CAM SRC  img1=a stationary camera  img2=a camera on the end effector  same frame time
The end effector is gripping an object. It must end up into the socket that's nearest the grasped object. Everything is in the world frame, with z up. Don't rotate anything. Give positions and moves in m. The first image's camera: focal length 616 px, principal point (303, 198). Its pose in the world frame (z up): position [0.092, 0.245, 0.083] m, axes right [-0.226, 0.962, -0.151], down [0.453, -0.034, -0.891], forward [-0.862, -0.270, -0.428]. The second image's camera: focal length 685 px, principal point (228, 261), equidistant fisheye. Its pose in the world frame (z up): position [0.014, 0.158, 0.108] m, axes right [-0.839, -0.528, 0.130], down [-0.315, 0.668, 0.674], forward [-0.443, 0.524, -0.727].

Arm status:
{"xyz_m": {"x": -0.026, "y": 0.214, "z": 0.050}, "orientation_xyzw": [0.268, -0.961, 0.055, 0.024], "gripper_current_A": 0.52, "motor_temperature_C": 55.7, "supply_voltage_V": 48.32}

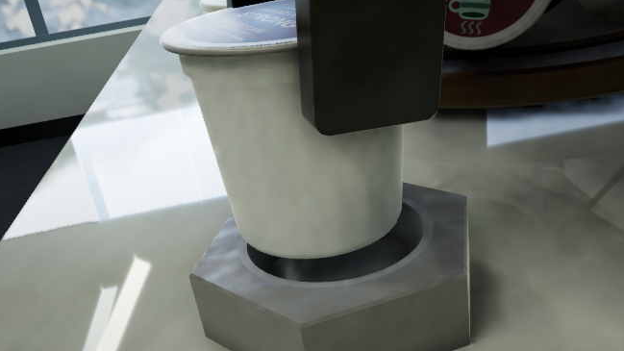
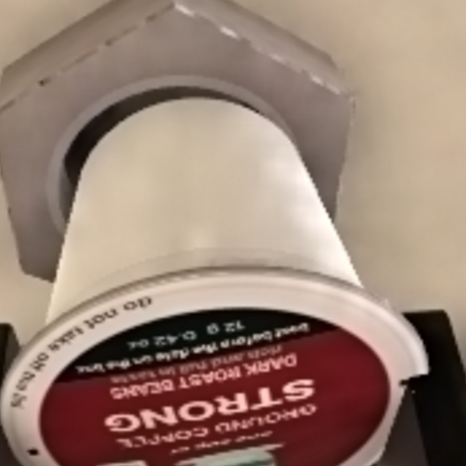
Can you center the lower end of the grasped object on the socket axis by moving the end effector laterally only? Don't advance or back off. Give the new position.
{"x": -0.025, "y": 0.217, "z": 0.050}
